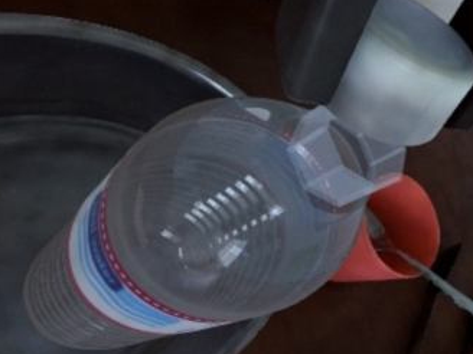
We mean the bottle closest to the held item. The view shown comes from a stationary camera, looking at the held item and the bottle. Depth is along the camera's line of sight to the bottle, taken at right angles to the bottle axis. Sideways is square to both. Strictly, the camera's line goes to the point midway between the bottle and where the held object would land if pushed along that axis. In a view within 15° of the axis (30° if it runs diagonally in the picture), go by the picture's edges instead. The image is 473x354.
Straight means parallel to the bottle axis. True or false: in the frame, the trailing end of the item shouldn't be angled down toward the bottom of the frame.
False
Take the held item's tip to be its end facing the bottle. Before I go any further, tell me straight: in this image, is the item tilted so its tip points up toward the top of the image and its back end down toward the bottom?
No
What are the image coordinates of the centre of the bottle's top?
[369, 139]
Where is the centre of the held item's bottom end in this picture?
[378, 93]
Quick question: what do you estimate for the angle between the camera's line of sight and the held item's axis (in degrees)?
58
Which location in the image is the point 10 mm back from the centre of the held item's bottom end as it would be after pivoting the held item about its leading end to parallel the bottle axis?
[413, 71]
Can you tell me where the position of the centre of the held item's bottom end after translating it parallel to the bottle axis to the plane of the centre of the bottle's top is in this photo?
[350, 111]
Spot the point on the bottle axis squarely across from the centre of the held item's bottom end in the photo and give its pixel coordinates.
[397, 123]
